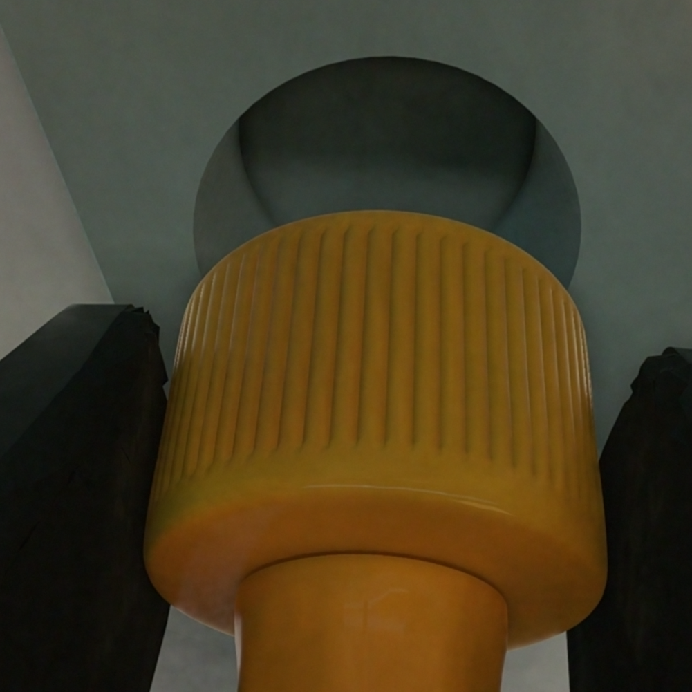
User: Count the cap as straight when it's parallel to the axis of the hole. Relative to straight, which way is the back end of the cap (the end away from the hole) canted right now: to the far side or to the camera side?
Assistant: Far side
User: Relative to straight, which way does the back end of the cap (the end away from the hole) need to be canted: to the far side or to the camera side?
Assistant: Camera side
